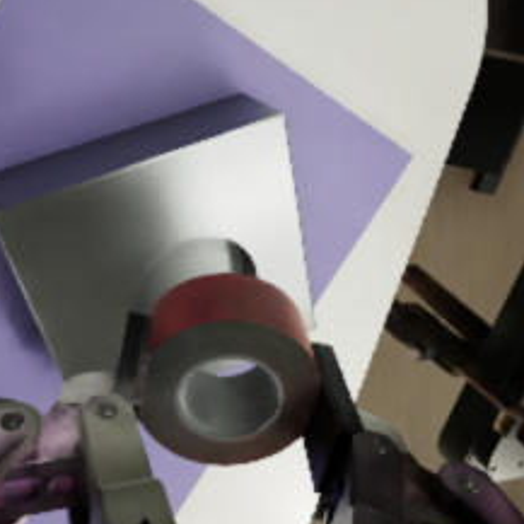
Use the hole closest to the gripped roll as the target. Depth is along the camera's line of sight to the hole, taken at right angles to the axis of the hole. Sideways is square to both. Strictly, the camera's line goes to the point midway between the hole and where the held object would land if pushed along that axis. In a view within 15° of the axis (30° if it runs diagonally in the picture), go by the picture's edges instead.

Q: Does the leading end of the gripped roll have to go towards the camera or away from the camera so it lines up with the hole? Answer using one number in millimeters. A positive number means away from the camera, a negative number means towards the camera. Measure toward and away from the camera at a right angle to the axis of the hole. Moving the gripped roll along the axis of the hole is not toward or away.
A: 12.8
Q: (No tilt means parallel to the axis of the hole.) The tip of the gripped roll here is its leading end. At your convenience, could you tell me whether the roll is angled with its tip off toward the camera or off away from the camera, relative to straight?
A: Away
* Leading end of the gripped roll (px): (224, 342)
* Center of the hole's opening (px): (197, 296)
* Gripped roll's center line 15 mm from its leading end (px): (226, 375)
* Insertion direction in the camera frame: [-0.38, -0.37, 0.85]
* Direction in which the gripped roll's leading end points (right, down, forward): [-0.04, -0.40, 0.92]
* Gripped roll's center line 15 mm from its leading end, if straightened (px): (243, 372)
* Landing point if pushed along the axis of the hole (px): (180, 275)
